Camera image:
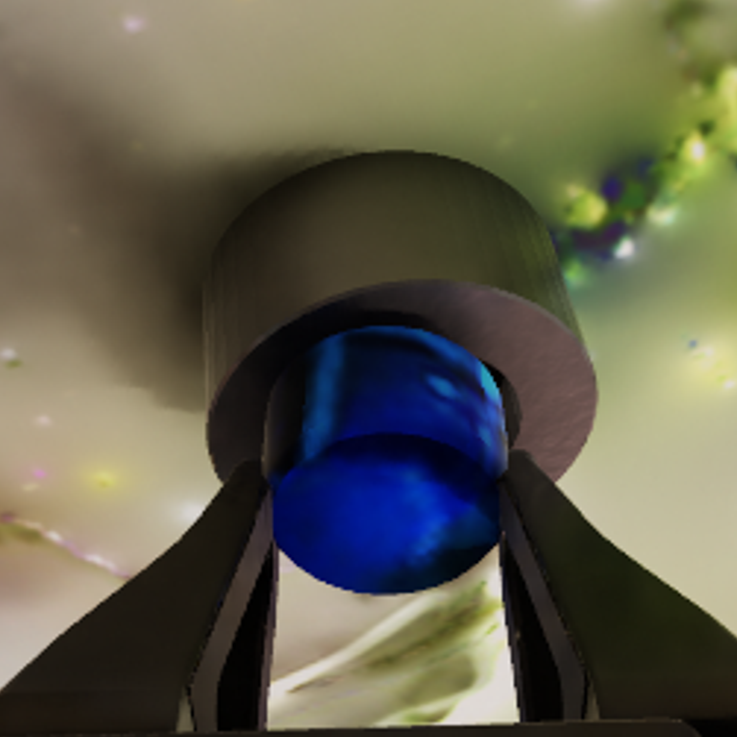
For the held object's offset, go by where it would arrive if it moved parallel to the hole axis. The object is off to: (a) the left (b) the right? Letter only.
a
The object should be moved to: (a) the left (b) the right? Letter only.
b
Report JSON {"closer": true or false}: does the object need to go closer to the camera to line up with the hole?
{"closer": false}
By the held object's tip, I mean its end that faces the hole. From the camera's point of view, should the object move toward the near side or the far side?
Toward the far side.
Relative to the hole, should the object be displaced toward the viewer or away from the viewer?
Away from the viewer
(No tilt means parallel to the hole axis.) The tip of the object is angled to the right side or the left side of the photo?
It is angled to the right side.
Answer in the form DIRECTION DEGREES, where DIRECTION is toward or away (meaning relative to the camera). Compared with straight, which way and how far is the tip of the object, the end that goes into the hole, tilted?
away 7
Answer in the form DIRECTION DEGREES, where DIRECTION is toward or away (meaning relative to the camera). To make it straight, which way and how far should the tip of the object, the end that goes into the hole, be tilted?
toward 7
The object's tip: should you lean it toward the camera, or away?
toward
